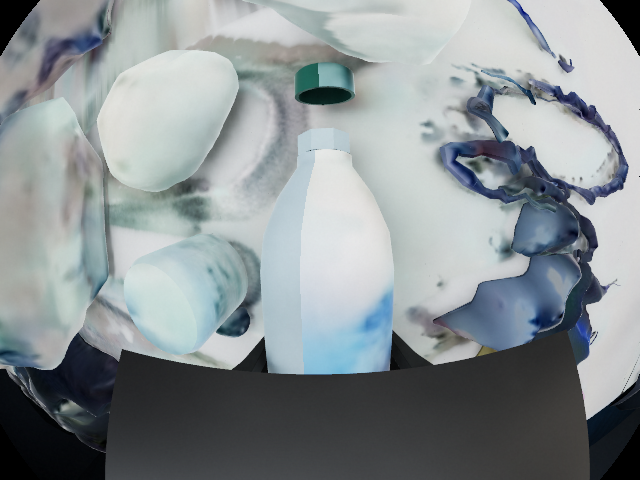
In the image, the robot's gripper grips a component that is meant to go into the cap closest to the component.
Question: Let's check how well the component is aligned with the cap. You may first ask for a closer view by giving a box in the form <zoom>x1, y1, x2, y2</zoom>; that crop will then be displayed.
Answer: <zoom>170, 0, 500, 330</zoom>
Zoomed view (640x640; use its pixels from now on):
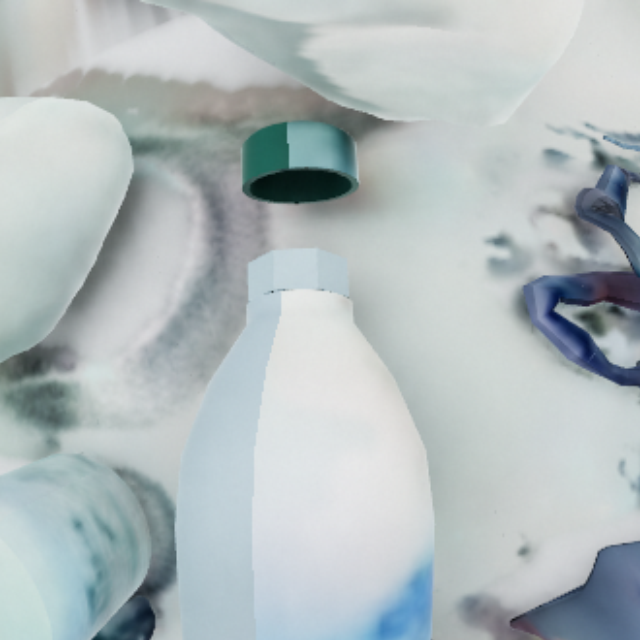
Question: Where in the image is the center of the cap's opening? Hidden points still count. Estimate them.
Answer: (300, 187)
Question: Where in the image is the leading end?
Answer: (298, 267)
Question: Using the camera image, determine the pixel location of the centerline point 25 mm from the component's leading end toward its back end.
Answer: (300, 353)
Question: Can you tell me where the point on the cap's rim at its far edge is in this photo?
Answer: (301, 202)
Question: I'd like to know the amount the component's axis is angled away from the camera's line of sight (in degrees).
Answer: 68.1 degrees
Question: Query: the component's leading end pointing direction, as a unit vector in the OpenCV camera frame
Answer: [-0.02, -1.00, -0.02]
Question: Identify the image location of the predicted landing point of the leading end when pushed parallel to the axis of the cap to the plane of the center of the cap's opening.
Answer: (294, 184)
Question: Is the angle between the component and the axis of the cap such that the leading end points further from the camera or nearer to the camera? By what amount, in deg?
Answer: further, 11.7 degrees
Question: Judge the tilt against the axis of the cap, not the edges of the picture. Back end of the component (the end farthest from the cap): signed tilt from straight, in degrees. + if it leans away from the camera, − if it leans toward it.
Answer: -11.7°
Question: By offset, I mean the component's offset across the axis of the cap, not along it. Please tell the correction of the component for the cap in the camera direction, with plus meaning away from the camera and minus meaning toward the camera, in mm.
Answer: +3.0 mm
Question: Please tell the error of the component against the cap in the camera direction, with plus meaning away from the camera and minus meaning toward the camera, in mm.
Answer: -3.0 mm
